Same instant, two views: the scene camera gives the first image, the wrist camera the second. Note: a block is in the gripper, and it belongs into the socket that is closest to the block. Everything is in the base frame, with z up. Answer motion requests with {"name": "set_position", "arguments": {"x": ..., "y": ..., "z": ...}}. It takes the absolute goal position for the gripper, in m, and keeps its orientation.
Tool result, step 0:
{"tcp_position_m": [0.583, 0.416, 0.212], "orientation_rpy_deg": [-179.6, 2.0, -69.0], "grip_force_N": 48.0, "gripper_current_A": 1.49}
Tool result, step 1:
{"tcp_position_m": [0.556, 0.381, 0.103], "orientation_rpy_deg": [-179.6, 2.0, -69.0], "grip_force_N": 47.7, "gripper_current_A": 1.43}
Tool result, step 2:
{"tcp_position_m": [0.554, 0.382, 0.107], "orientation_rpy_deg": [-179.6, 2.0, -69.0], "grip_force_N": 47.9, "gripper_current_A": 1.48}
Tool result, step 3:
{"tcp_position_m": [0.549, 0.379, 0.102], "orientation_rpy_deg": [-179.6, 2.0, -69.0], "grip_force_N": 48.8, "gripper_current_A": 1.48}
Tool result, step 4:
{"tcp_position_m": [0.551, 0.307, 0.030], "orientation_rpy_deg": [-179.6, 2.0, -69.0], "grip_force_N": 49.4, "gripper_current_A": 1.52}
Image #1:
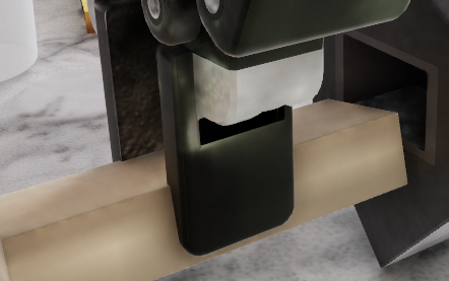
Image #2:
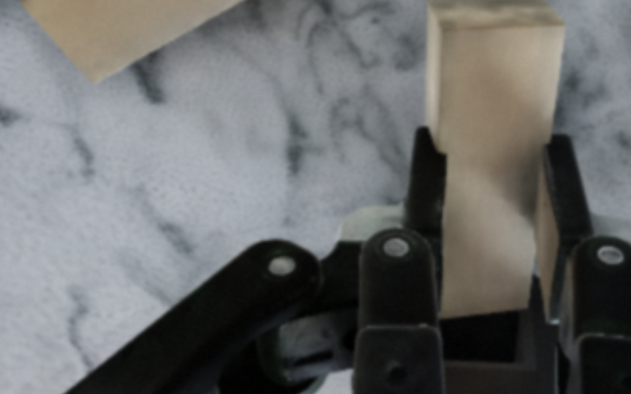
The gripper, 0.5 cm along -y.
{"name": "set_position", "arguments": {"x": 0.551, "y": 0.302, "z": 0.030}}
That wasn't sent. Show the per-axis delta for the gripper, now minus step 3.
[0.002, -0.072, -0.072]
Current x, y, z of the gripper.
[0.551, 0.307, 0.030]
